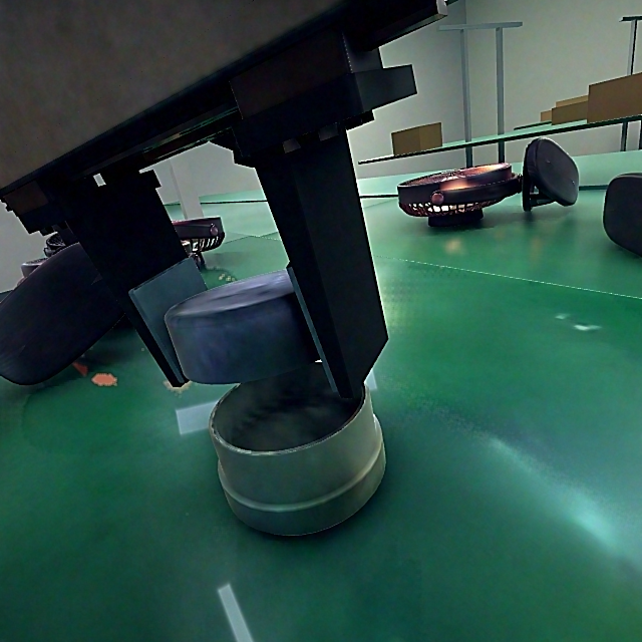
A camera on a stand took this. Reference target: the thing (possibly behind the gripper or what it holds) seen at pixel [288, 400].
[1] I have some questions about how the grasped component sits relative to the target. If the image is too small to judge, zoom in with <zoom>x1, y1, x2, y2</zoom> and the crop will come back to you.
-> <zoom>100, 190, 440, 530</zoom>
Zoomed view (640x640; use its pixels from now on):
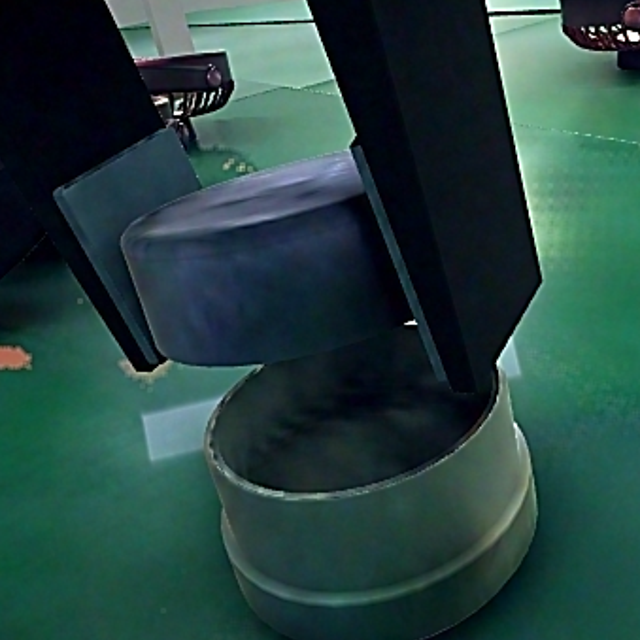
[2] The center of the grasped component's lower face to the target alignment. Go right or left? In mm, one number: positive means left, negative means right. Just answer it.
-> -0.4
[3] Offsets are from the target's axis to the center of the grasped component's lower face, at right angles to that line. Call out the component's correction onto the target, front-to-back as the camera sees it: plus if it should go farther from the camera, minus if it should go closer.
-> -4.0 mm
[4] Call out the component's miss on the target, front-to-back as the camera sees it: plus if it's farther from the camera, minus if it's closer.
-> +4.0 mm
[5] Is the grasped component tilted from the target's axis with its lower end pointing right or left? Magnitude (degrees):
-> right, 1°
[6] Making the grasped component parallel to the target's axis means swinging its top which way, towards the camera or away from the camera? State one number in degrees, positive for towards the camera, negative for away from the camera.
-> 6
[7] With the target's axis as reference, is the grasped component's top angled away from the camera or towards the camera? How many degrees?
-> away, 6°
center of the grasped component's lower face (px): (324, 287)
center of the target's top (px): (355, 396)
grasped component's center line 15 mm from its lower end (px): (303, 210)
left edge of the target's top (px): (202, 439)
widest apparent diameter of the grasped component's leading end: 345 px
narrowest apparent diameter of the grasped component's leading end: 102 px
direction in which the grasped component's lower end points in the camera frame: [0.22, 0.94, 0.27]
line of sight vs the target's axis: 58°
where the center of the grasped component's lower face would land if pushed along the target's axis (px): (350, 386)
